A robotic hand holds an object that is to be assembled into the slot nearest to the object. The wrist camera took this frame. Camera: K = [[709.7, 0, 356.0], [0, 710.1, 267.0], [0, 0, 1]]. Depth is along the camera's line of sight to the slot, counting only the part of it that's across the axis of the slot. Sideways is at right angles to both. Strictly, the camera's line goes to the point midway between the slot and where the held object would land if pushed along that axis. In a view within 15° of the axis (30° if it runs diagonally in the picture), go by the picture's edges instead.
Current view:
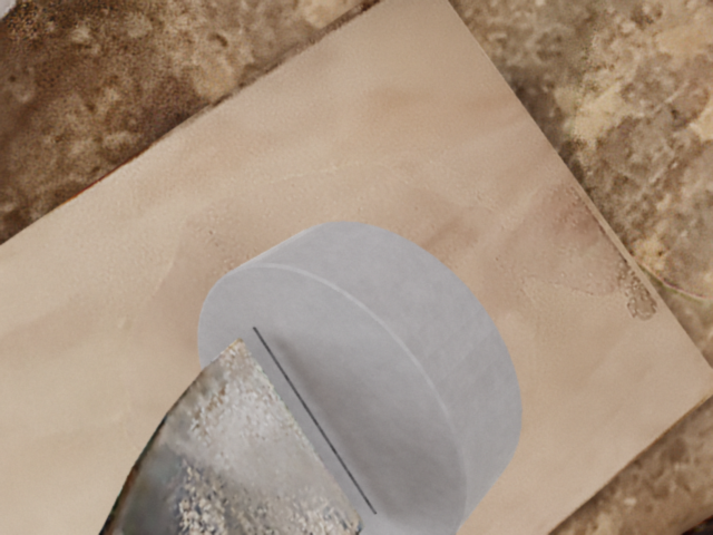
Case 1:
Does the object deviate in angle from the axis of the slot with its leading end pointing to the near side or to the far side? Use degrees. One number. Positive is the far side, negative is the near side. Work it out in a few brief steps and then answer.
If it were straight, the object would be seen about 58° from end-on
It's seen about 43° from end-on
Its tail end leans 58 - 43 = 15° to the near side, so its leading end points to the far side
Answer: 15
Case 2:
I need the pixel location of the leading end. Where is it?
(302, 432)
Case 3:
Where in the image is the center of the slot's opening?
(314, 420)
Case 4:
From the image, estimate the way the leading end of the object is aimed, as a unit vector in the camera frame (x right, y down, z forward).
[0.42, -0.30, 0.85]
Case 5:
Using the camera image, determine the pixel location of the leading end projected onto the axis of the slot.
(299, 433)
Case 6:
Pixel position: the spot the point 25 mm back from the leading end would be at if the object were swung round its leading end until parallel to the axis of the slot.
(253, 474)
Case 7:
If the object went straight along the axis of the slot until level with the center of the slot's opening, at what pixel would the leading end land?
(318, 418)
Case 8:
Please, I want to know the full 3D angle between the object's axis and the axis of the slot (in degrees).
15
